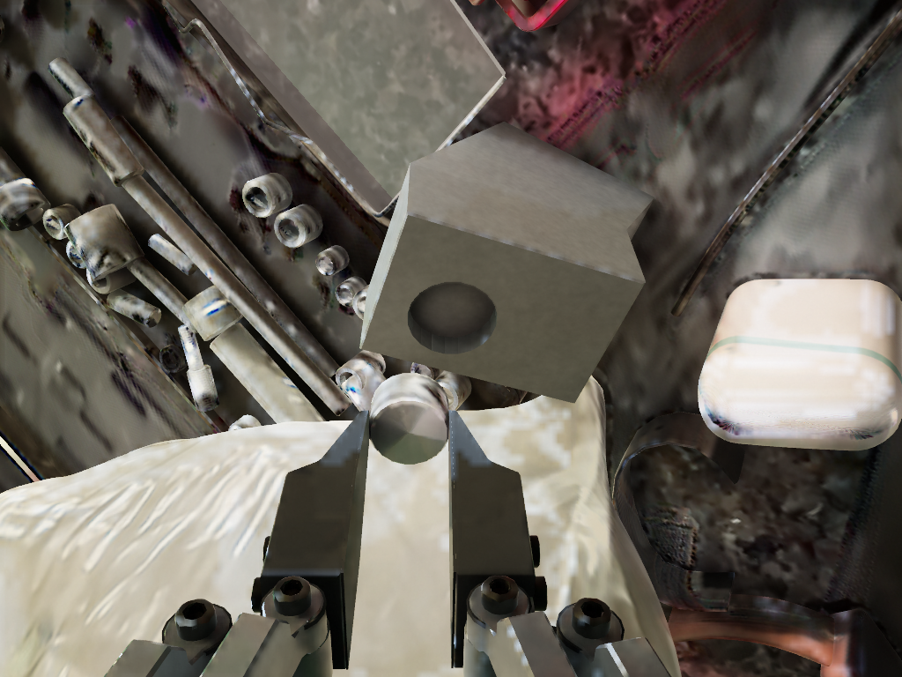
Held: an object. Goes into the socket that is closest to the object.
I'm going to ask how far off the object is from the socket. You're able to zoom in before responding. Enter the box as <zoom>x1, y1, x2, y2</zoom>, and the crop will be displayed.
<zoom>270, 210, 580, 520</zoom>
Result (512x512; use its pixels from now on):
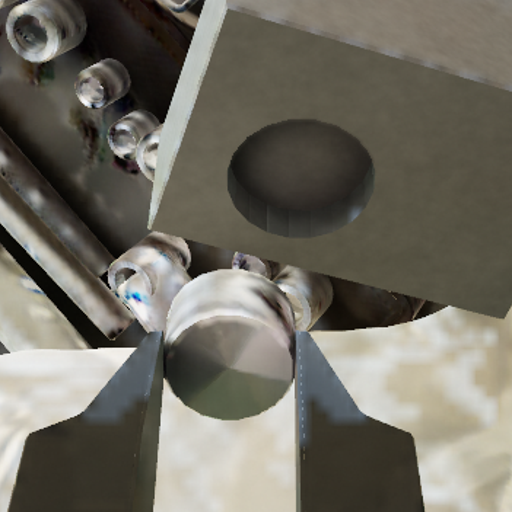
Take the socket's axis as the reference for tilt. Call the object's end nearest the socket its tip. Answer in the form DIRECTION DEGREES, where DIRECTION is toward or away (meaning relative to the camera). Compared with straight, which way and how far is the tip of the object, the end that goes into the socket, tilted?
away 11
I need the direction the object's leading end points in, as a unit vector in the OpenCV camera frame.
[-0.02, -0.46, 0.89]
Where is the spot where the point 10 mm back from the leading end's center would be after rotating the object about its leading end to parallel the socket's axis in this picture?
(229, 370)
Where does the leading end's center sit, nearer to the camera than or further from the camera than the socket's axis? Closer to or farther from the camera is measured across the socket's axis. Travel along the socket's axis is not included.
further
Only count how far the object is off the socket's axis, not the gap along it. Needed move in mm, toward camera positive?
8 mm
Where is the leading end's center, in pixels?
(231, 321)
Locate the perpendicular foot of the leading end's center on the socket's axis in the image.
(303, 282)
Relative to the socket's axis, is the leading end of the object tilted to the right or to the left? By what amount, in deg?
0 deg
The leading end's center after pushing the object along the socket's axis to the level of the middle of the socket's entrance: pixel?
(236, 218)
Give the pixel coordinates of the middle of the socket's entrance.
(301, 180)
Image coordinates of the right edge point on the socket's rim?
(375, 181)
